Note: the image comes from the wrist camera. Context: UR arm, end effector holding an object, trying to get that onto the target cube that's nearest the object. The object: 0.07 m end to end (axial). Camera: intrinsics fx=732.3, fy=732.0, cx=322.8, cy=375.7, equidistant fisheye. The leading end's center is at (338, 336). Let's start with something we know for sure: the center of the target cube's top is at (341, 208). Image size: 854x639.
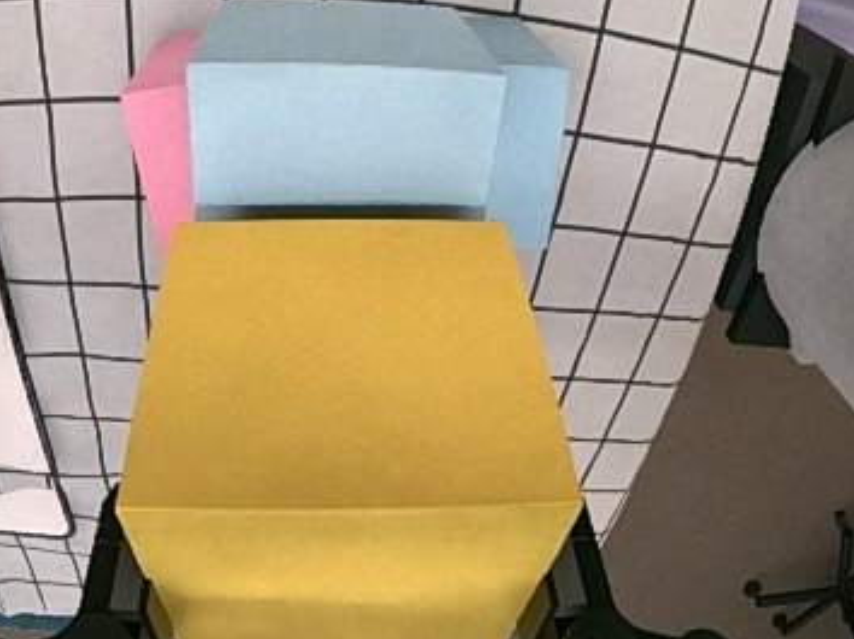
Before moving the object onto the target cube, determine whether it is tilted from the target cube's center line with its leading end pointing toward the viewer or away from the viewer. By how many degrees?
6.9° toward

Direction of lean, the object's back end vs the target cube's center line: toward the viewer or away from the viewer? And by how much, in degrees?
6.9° away
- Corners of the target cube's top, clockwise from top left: (183, 62), (511, 75), (466, 331), (201, 326)
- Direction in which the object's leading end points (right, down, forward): [-0.01, -0.75, 0.67]

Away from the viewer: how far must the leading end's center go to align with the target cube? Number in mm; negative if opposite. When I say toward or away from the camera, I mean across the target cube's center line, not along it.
-27
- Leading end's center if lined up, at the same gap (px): (343, 238)
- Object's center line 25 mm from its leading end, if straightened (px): (341, 408)

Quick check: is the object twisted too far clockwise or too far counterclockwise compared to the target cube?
counterclockwise

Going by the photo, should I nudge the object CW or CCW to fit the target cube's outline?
Nudge it 2.3° CW.

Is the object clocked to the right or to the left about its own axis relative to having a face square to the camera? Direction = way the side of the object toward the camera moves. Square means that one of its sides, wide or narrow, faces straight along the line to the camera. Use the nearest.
Right
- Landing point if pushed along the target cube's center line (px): (337, 302)

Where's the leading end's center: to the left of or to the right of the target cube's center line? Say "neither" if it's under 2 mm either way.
Left

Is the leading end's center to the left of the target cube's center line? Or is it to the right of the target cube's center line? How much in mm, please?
2 mm left
